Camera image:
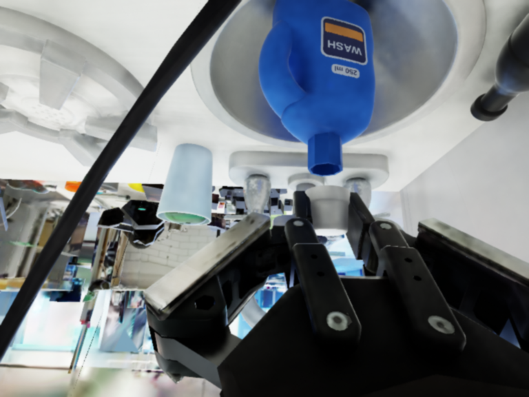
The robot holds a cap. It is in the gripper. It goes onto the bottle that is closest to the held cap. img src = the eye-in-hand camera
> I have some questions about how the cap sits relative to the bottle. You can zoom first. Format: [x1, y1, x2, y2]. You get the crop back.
[270, 150, 370, 250]
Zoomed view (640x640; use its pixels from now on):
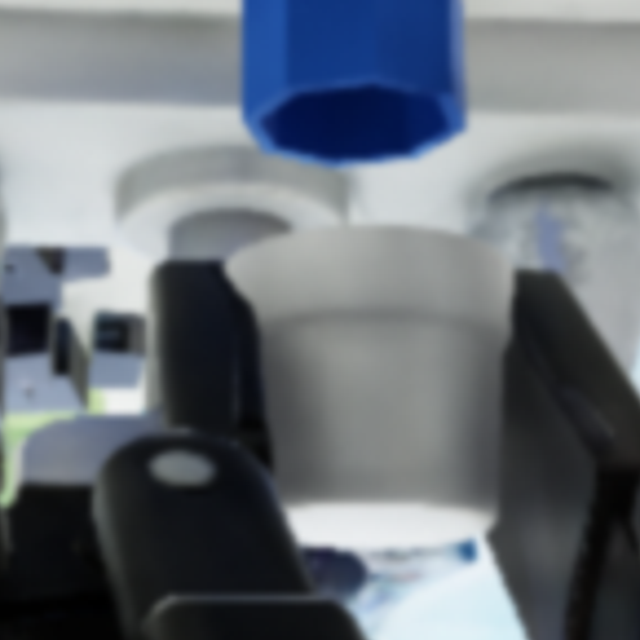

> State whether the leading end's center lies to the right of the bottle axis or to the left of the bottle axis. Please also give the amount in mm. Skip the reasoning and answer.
1 mm right

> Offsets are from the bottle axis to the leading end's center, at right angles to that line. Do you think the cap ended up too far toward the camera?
No
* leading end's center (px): (363, 272)
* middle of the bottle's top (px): (353, 125)
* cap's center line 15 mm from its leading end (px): (366, 436)
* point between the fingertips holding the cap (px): (347, 356)
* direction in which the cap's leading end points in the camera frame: [0.05, -0.95, 0.31]
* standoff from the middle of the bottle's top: 14 mm
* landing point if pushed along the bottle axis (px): (360, 132)
